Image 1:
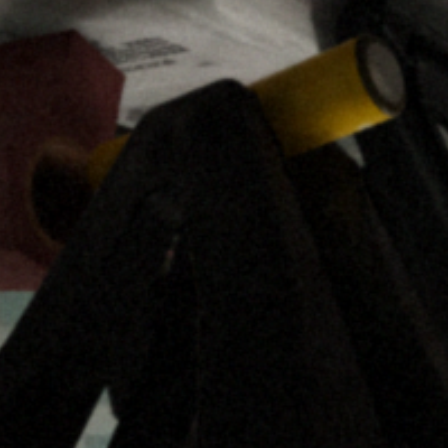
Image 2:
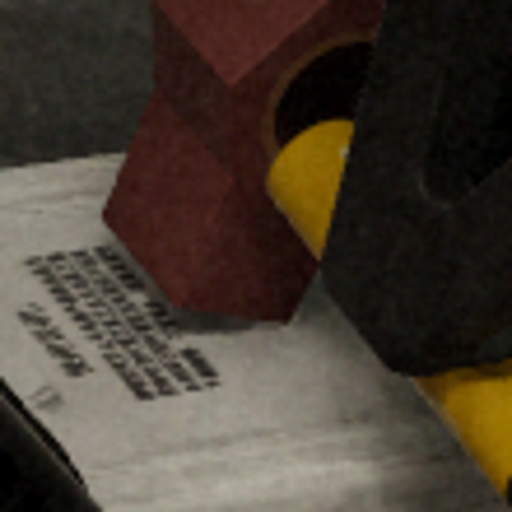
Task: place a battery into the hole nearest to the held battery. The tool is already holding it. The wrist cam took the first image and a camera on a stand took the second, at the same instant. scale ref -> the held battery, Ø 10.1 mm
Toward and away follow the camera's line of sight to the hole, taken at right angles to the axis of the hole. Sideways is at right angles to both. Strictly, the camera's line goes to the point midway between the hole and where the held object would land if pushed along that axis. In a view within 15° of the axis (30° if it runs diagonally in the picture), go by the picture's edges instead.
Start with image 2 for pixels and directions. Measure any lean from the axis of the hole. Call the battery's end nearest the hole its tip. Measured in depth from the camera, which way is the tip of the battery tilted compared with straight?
Toward the camera

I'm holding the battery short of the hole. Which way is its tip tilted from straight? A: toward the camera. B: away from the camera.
A

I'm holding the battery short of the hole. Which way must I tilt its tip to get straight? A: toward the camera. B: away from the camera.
B

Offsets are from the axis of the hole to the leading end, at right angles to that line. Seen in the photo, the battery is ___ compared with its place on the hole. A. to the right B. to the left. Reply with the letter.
B

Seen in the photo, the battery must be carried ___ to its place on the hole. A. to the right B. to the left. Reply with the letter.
A
